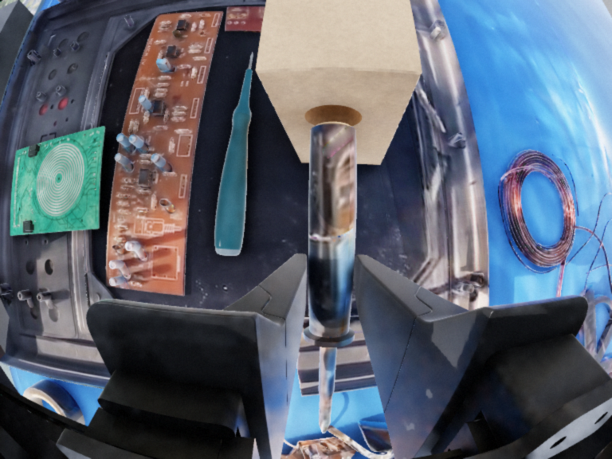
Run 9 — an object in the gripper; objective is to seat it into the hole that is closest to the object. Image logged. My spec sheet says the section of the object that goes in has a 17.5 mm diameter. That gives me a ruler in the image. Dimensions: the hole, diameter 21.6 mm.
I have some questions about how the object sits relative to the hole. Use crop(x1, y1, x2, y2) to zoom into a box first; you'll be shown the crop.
crop(200, 70, 440, 310)
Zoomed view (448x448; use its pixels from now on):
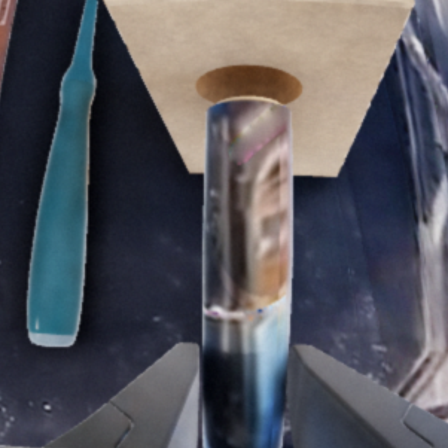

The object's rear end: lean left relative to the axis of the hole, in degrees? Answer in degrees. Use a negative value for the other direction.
-1.0

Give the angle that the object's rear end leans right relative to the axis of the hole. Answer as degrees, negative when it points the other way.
1.0

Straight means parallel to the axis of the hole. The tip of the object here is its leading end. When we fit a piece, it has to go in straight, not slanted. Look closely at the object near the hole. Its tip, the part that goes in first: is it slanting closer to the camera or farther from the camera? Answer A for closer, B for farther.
A

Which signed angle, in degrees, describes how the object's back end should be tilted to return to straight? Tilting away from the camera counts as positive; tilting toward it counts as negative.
-5.5°

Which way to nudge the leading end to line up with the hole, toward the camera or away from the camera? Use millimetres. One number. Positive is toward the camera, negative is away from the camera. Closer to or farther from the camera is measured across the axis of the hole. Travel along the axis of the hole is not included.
0.6

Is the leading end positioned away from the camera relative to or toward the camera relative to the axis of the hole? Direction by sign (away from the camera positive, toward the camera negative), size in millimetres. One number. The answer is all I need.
0.6
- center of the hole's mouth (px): (248, 88)
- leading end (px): (248, 106)
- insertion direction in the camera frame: [0.04, -1.00, 0.05]
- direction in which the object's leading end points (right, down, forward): [0.02, -1.00, -0.04]
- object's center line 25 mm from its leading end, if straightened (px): (245, 227)
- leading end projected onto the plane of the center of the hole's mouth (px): (249, 90)
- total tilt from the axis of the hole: 5.6 degrees
